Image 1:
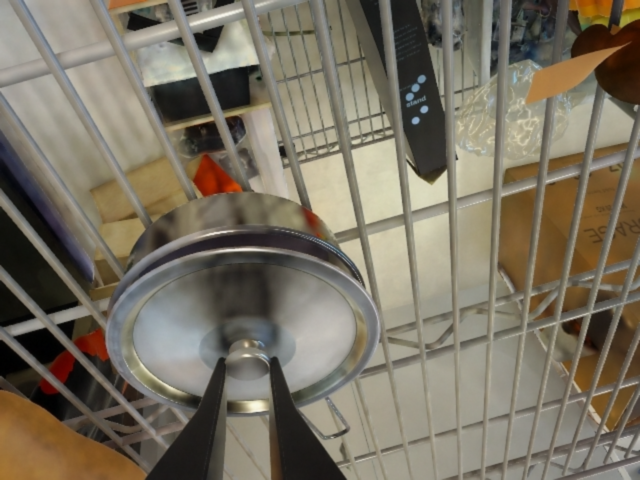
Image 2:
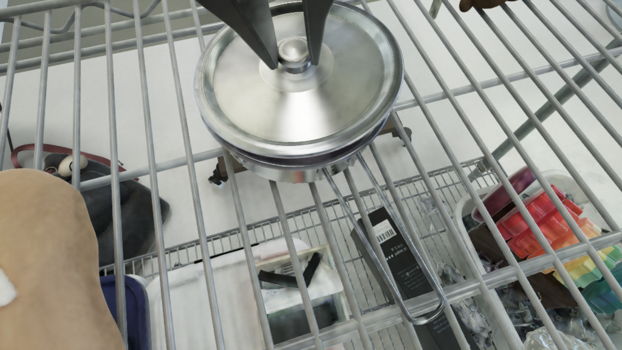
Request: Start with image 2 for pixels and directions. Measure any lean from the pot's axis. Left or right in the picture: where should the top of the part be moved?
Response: Right
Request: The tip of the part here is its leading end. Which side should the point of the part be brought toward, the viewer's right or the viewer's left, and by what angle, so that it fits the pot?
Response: The viewer's left, 5°
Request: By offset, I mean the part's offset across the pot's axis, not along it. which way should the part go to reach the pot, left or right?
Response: left
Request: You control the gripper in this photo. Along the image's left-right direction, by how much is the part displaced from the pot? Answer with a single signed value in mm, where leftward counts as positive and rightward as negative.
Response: -1.1 mm
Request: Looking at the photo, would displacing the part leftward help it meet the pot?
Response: Yes
